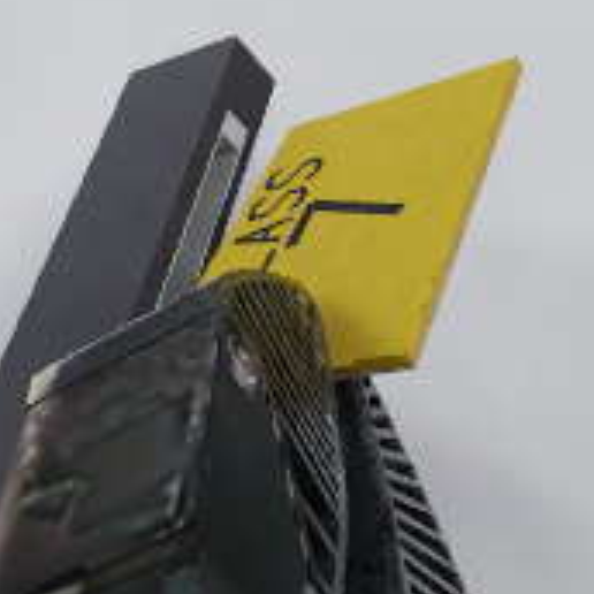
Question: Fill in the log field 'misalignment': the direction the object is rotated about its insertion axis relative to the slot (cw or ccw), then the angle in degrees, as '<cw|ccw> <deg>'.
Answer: cw 12.7

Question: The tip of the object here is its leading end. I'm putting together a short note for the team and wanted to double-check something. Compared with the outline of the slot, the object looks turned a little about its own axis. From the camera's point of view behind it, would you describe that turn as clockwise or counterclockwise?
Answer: Clockwise

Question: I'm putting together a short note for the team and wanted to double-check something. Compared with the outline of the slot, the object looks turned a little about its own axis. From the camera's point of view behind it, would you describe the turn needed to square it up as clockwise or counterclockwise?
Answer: Counterclockwise

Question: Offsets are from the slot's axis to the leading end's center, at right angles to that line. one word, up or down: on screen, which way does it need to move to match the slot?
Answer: down

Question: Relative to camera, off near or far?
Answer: Far

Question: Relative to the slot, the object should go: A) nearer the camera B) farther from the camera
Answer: A
